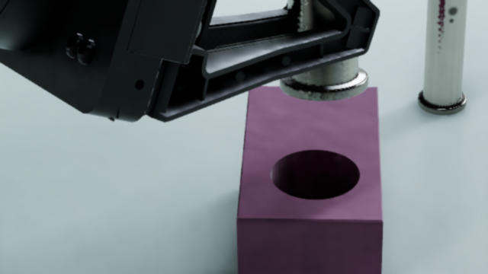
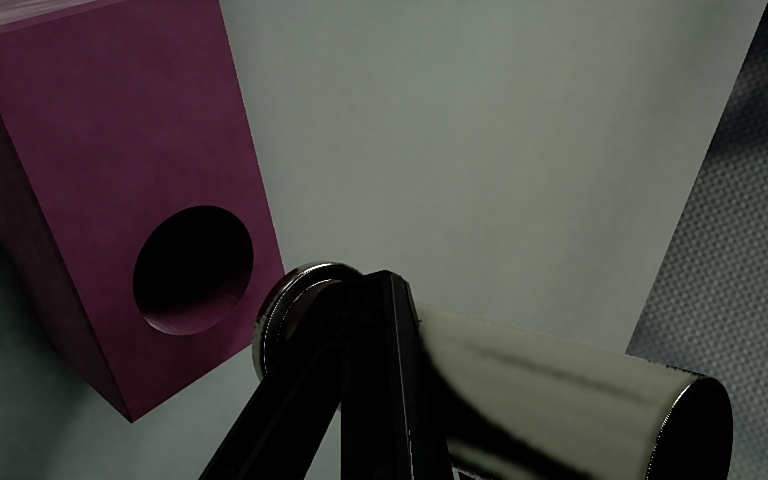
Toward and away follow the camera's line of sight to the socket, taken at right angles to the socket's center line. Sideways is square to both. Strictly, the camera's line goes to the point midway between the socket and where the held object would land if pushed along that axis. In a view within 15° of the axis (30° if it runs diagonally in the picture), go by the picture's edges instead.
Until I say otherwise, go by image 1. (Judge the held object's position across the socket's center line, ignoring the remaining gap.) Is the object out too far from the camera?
No
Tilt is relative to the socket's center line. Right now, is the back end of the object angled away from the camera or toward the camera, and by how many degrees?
Away from the camera, 11 degrees
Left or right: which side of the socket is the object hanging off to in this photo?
right
